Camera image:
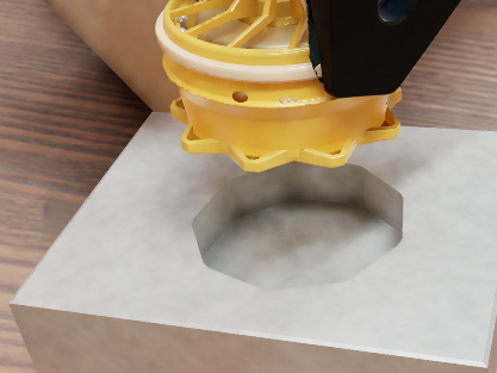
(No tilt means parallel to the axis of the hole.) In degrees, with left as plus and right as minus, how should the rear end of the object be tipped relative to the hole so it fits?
+3.5°
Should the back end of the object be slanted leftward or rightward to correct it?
It should be slanted leftward.
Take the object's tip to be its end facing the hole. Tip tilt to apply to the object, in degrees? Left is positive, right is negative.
-3.5°
